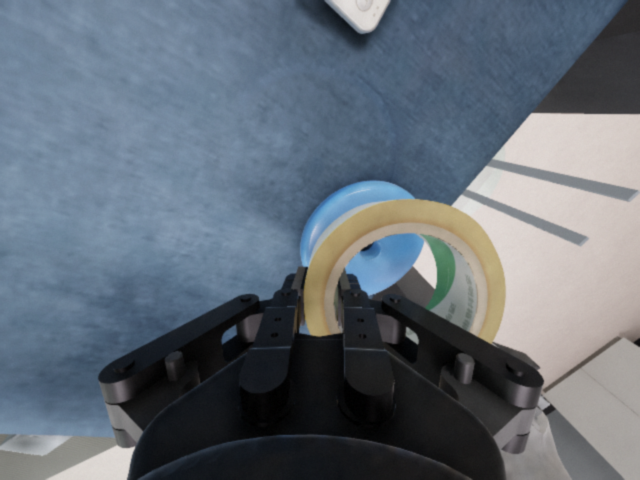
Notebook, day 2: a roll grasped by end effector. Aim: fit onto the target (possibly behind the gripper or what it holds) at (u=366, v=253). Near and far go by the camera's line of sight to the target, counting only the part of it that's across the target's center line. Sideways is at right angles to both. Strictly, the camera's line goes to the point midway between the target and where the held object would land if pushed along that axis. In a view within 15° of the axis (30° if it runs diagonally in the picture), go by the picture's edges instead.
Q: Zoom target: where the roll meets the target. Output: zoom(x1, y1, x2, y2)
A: zoom(260, 180, 470, 390)
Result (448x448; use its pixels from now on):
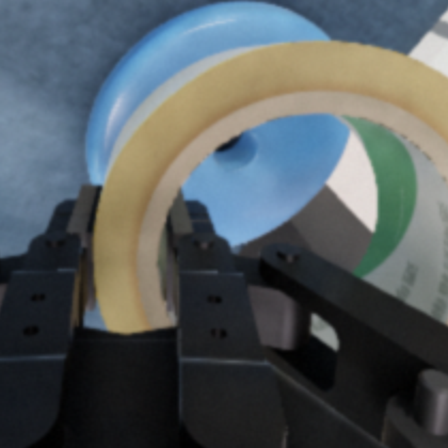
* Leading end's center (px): [261, 204]
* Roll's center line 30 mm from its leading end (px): [288, 236]
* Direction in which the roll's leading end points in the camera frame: [0.02, -0.15, 0.99]
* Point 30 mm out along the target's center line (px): [259, 204]
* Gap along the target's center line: 25.4 mm
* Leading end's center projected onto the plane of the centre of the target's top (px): [233, 164]
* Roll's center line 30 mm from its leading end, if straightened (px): [305, 266]
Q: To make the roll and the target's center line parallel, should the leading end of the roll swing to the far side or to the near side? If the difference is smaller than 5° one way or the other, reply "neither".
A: Near side
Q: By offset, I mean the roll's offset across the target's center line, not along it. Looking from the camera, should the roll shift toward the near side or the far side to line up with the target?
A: Near side
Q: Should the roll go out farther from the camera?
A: No
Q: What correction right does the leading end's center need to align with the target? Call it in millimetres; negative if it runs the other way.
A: -0.7
